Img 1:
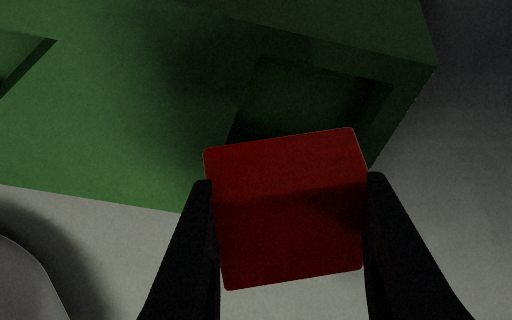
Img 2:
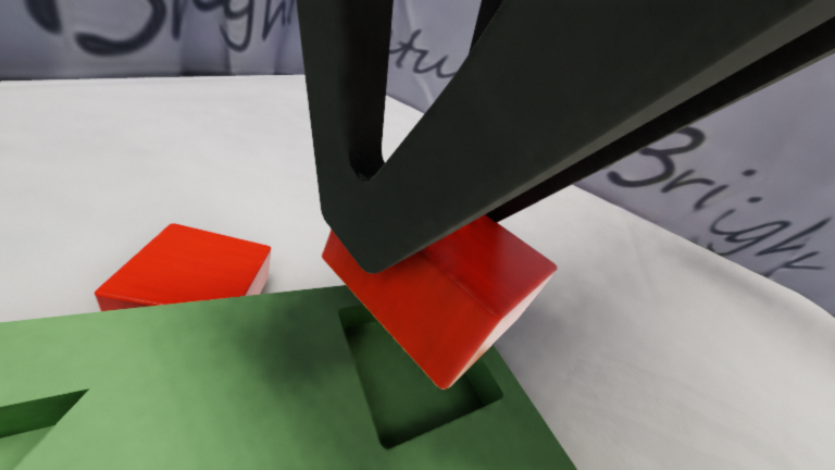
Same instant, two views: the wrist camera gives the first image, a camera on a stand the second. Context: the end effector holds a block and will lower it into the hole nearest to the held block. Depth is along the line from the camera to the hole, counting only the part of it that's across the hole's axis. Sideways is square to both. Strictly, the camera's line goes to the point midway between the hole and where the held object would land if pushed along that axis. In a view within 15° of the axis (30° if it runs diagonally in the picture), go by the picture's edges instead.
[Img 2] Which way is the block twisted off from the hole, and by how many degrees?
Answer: Counterclockwise, 20°

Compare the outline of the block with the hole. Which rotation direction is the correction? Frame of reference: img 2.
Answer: Clockwise

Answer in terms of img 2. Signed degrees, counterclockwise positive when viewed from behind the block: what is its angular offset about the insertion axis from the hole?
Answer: +20

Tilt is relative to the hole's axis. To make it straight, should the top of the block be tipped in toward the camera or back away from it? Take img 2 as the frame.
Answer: It should be tipped 8 degrees in toward the camera.

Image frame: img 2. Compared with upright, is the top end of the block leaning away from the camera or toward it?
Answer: away

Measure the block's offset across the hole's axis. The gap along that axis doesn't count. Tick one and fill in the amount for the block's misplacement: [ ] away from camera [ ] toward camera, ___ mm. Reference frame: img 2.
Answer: Toward camera, 5.2 mm

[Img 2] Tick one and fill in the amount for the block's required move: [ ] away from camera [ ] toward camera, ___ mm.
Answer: Away from camera, 5.2 mm

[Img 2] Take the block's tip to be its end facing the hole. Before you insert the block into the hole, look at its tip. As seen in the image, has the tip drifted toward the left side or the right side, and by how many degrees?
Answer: The left side, 2 degrees

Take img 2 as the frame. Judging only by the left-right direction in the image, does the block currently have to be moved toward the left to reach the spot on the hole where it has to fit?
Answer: No

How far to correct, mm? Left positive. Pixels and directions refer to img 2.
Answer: -5.3 mm
